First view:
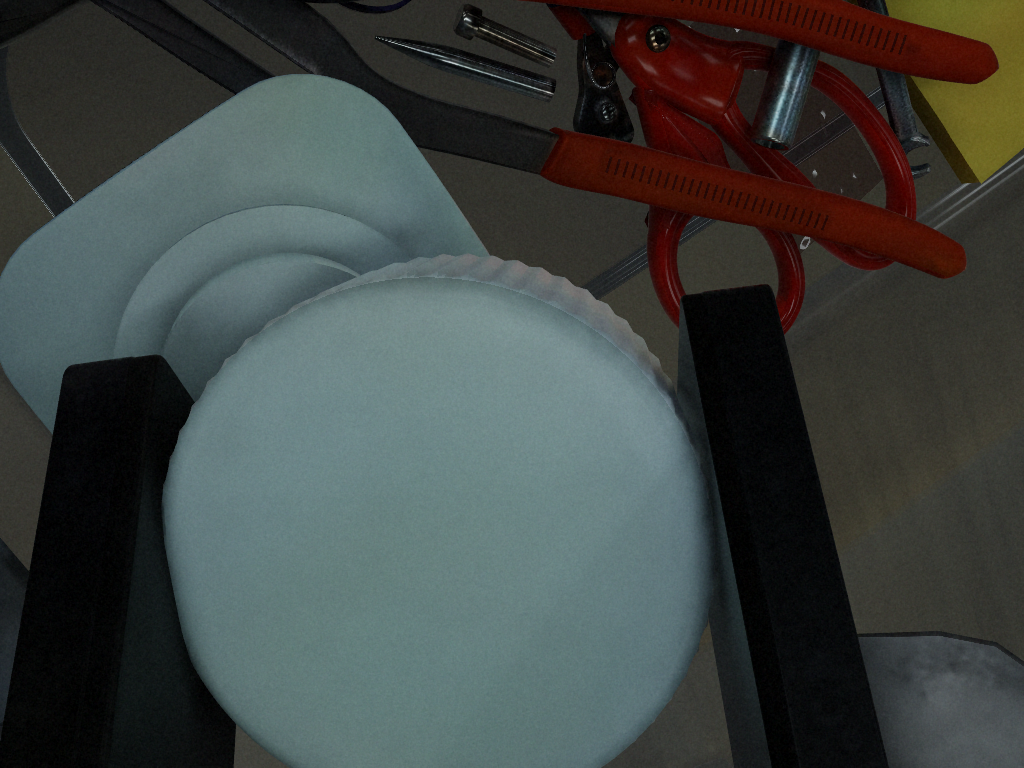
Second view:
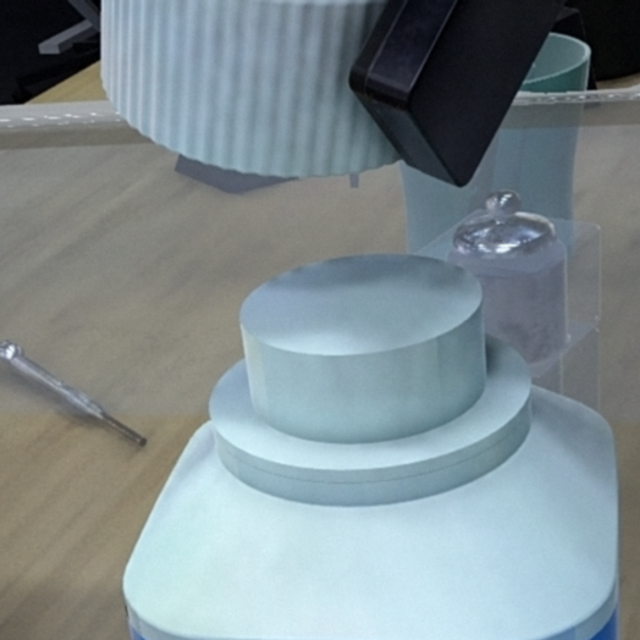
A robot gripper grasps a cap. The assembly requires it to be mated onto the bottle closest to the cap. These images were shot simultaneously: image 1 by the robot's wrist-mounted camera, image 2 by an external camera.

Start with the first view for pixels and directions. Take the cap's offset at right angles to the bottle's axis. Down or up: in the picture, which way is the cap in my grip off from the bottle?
down
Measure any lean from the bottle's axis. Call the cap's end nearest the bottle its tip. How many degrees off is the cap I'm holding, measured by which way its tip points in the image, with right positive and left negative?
18°
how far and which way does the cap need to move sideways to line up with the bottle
13.4 mm left
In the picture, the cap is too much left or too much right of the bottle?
Too much right
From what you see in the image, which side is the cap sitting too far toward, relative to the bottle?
The right
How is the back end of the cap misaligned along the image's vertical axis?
Tilted up
